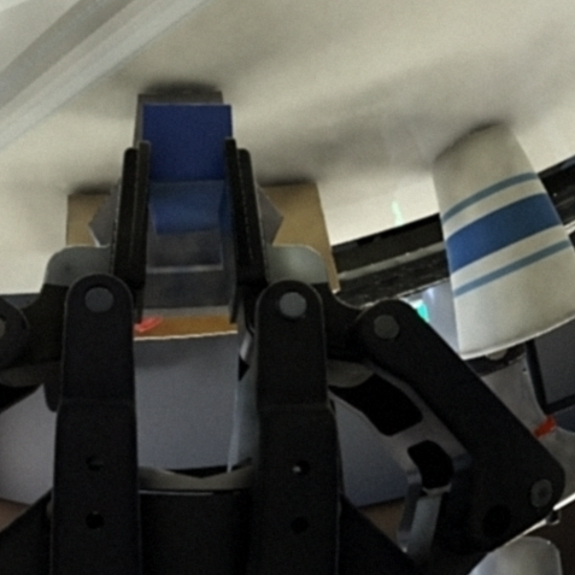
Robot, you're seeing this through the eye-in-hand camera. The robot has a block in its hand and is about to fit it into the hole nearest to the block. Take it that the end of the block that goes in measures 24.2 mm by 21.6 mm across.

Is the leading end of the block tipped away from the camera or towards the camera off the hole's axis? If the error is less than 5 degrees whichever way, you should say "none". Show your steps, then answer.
Leading end at [188, 198]
30 mm back along its center line: [189, 134]
If it were straight, that would be at [191, 150]
The difference has a component of 16.8 px away from the camera
At about 3.57 px/mm, that's 16.8 / 3.57 = 4.7 mm
Its tail end leans asin(4.7 / 30) = 9° that way, so its leading end points towards the camera
Answer: Towards
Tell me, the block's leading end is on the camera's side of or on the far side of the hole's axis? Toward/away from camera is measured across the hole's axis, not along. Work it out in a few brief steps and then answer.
Leading end at [188, 198], hole at [186, 223]
Gap along the axis ≈ 7.5 mm
Pushed straight in, it lands at [187, 208]
Its miss has a component of 15.5 px away from the camera
Scale that way ≈ 3.01 px/mm
Offset = 15.5 / 3.01 = 5.1 mm
Answer: Far side
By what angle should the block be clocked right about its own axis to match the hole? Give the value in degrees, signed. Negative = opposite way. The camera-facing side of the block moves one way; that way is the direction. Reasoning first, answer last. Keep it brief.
Across its leading end, its midline runs from [153, 200] to [222, 196]
Matched to the hole, that would run from [153, 200] to [222, 197]
So it's rolled about 1° right
Answer: -1
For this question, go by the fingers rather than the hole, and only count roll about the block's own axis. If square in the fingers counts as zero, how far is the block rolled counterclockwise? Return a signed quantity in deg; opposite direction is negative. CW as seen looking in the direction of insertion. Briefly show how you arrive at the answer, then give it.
Across its leading end, its midline runs from [153, 200] to [222, 196]
Square in the fingers, that would run from [153, 198] to [222, 198]
So it's rolled about 4° counterclockwise
Answer: 4
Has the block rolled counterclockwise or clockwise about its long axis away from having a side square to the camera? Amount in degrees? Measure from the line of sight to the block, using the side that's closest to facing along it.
5 degrees counterclockwise
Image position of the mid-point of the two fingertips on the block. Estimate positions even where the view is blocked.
[187, 167]
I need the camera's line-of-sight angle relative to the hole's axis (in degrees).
20
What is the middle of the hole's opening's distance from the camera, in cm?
14.6 cm
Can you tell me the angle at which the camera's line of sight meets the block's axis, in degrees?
32
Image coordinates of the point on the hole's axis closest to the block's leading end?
[187, 214]
